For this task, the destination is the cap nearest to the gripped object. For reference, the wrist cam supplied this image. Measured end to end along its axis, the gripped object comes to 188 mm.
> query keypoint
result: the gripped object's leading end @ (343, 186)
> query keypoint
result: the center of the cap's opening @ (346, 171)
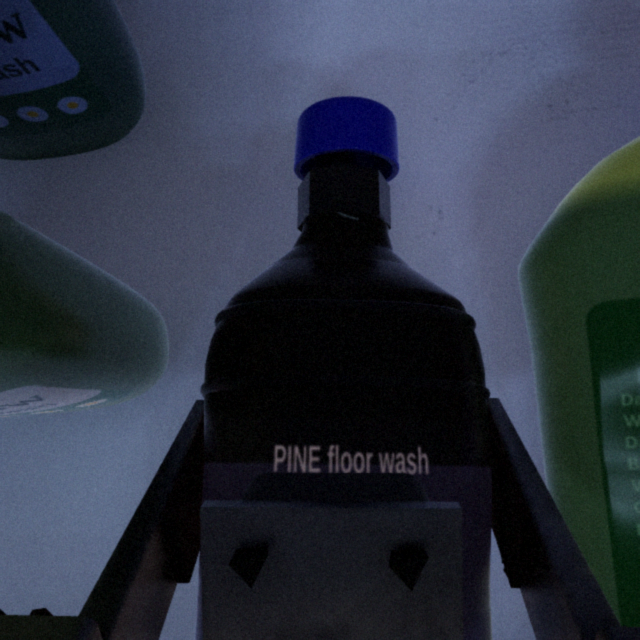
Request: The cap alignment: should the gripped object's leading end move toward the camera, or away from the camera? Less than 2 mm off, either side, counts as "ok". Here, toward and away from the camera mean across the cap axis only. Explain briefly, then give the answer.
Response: Leading end at (343, 186), cap at (346, 171)
Gap along the axis ≈ 7.0 mm
Pushed straight in, it lands at (344, 164)
Its miss has a component of 7.3 px toward the camera
Scale that way ≈ 1.34 px/mm
Offset = 7.3 / 1.34 = 5.4 mm
Answer: away
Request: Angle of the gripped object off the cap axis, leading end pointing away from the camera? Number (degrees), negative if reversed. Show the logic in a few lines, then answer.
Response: If it were straight, the gripped object would be seen about 68° from end-on
It's seen about 61° from end-on
Its rear end leans 68 - 61 = 7° toward the camera, so its leading end points away from the camera
Answer: 7
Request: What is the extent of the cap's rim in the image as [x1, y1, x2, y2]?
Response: [300, 151, 392, 188]
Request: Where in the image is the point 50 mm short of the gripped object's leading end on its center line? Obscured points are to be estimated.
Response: (343, 350)
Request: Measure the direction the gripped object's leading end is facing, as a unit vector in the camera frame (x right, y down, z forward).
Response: [0.01, -0.96, 0.27]
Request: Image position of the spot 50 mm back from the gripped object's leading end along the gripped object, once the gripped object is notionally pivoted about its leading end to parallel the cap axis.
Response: (342, 353)
